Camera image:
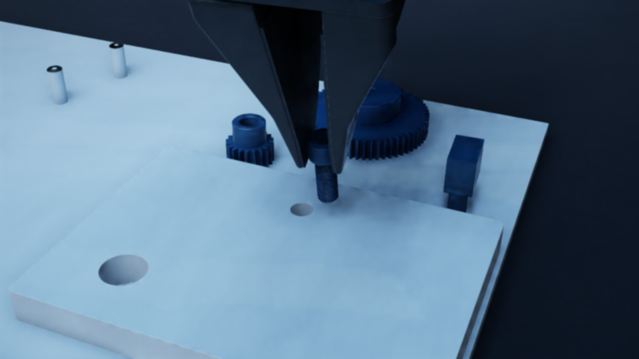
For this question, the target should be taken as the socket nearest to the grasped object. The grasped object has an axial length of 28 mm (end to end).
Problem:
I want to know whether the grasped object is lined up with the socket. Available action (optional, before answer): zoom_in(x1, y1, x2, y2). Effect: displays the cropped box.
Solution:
zoom_in(250, 130, 390, 270)
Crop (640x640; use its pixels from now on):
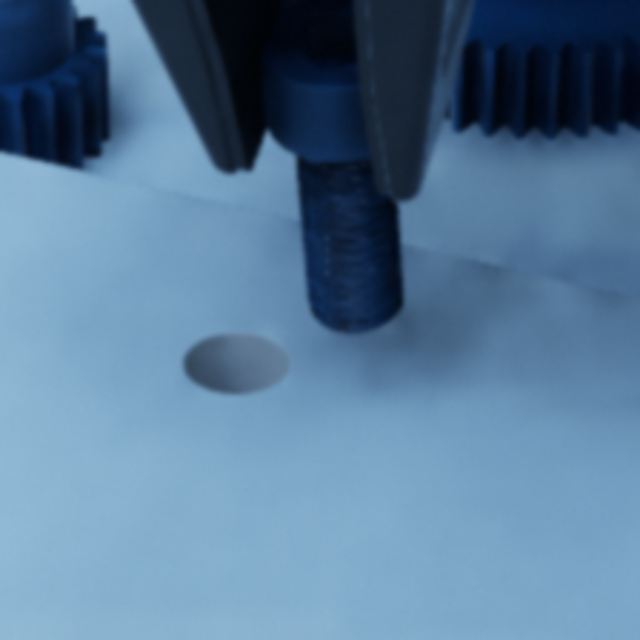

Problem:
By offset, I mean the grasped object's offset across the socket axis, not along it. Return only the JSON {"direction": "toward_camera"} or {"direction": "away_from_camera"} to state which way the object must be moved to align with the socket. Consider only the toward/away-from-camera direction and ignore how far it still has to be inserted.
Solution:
{"direction": "away_from_camera"}

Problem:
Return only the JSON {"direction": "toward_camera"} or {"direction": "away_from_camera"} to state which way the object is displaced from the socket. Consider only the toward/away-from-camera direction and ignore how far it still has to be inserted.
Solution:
{"direction": "toward_camera"}

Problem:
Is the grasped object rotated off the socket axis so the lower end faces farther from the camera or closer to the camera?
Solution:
farther

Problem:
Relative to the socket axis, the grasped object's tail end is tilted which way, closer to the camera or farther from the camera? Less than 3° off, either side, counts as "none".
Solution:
closer

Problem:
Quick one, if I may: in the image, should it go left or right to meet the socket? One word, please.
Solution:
left

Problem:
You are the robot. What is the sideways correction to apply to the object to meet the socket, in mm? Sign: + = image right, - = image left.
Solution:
-10 mm

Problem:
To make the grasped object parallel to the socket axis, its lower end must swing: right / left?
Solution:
left

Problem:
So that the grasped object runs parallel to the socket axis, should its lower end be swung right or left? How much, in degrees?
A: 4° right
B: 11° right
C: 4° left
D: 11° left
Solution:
C

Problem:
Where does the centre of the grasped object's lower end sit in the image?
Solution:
[355, 300]

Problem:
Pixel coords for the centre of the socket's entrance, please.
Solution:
[236, 361]

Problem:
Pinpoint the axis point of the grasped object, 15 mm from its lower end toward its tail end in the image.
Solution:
[346, 163]

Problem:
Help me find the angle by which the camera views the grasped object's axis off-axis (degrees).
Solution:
48

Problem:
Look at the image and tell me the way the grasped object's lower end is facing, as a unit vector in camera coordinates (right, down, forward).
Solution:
[0.06, 0.75, 0.66]

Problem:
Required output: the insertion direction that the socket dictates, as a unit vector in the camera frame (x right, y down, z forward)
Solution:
[-0.01, 0.84, 0.55]

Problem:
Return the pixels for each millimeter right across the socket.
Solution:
11.6

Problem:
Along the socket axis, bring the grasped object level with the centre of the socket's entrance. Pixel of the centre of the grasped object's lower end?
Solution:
[354, 396]

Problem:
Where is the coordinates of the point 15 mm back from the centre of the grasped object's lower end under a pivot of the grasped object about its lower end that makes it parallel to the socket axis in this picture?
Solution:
[358, 147]
